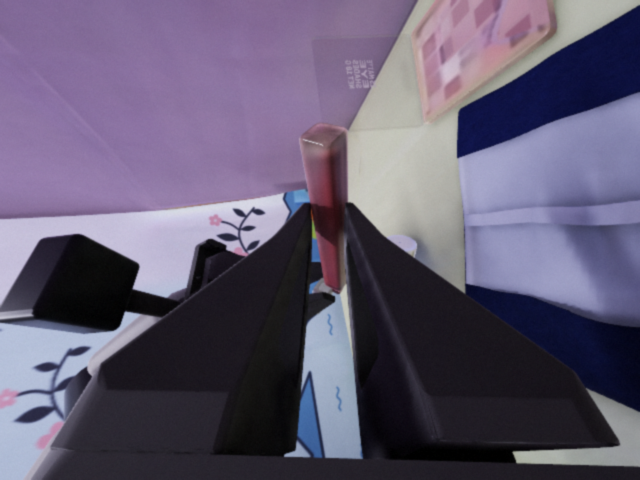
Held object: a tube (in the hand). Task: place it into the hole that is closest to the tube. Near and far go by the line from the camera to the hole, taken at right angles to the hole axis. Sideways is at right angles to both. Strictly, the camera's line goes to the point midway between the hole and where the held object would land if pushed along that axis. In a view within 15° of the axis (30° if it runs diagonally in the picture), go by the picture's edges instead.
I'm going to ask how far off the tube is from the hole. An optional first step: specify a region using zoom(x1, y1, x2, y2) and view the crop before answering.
zoom(300, 230, 400, 330)
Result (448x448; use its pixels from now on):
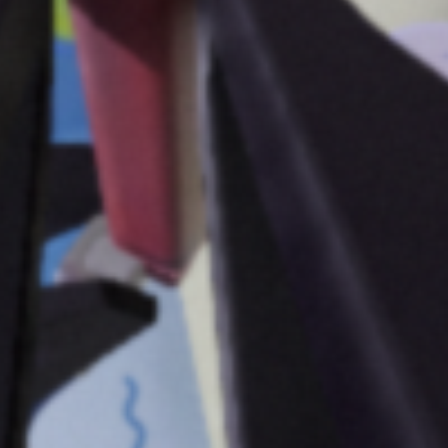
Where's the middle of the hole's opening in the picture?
(110, 260)
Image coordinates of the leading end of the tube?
(167, 265)
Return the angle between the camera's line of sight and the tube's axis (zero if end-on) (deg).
26
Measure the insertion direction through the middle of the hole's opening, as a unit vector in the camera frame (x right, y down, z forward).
[-0.14, 0.52, 0.84]
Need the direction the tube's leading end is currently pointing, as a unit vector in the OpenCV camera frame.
[0.10, 0.62, 0.78]
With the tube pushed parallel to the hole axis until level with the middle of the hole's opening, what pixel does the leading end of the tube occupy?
(163, 271)
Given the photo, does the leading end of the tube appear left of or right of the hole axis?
right
